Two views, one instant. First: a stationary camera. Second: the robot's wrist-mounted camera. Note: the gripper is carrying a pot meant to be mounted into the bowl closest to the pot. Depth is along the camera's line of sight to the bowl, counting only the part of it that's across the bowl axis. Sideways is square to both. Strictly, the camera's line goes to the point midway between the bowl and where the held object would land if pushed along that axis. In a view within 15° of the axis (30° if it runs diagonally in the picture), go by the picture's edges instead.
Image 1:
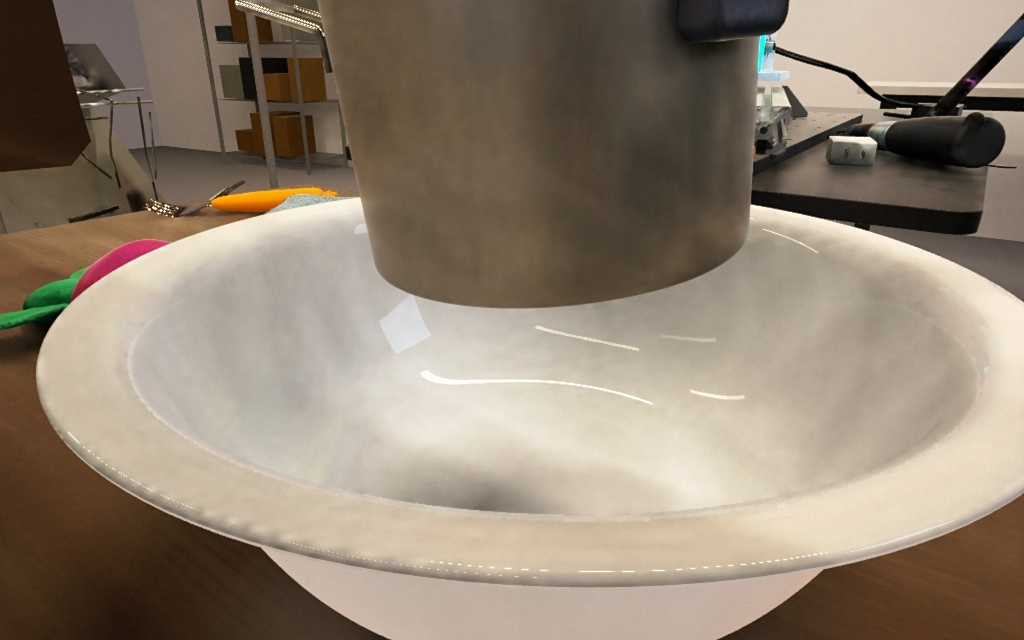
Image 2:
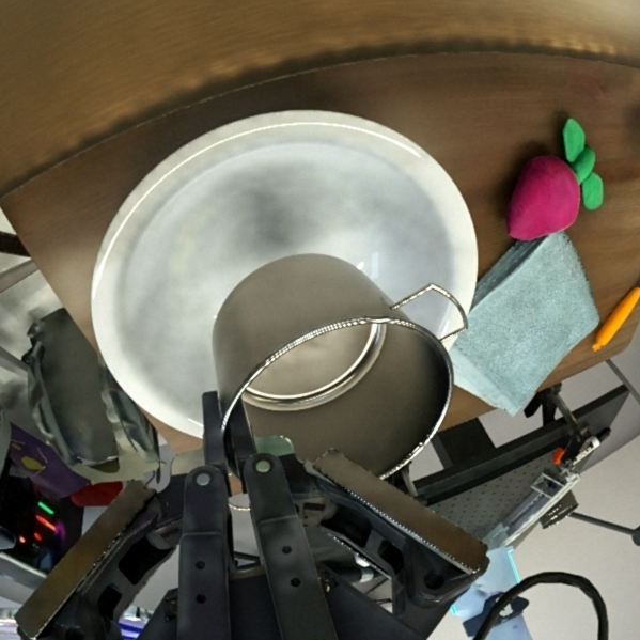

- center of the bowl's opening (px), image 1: [540, 262]
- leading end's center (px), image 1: [556, 237]
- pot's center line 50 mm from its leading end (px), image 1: [538, 16]
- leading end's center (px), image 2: [300, 336]
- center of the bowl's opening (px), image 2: [302, 323]
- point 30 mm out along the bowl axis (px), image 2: [316, 362]
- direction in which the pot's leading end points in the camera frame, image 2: [-0.18, -0.60, 0.78]
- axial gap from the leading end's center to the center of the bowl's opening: 6.4 mm
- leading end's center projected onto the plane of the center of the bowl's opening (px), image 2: [297, 328]
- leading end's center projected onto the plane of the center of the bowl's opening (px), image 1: [555, 262]
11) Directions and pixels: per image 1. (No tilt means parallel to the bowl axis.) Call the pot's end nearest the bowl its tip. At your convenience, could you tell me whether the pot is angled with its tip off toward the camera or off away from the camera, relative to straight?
Away
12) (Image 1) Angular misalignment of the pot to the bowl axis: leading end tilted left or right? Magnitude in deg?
right, 6.1°
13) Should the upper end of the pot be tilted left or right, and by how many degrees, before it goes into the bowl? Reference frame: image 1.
Right, 6.1 degrees
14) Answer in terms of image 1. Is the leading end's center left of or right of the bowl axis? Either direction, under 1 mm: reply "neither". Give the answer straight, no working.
right
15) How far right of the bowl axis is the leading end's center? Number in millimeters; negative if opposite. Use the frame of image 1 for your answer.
3.8
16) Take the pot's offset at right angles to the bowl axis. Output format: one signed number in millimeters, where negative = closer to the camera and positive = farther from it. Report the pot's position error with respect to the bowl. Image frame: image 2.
2.5
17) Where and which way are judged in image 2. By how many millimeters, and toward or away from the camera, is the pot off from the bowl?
2.5 mm away from the camera.
